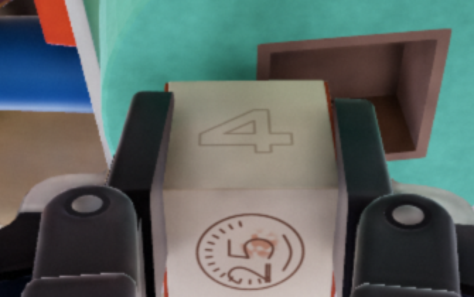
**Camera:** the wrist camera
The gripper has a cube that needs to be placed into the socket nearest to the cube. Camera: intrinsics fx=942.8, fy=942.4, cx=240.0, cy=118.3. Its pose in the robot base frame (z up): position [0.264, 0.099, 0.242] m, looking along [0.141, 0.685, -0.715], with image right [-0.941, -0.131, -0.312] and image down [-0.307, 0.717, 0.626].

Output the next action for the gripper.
Tilt the cube's back end 5° to the right and 9° further from the camera, pivoting on its leading end. Move the cube 20.9 mm to the right and 5.8 mm further from the camera. Then push it straight in.
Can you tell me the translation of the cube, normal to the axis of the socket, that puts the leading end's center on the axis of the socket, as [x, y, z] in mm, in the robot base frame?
[-19.6, -1.4, -9.2]
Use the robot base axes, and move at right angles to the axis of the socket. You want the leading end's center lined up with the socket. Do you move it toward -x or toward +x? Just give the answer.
-x
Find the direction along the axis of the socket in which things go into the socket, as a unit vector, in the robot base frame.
[0.42, 0.00, -0.91]
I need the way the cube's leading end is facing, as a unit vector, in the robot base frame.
[0.30, 0.11, -0.95]
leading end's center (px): x=245, y=141
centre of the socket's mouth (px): x=347, y=105
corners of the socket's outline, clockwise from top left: x=269, y=52, x=437, y=38, x=417, y=151, x=266, y=164
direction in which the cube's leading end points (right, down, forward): [0.00, -0.60, 0.80]
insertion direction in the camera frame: [-0.12, -0.70, 0.71]
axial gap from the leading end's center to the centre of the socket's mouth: 9.0 mm
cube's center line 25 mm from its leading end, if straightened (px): x=263, y=245
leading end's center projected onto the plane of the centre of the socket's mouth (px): x=240, y=108
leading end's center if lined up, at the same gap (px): x=357, y=137
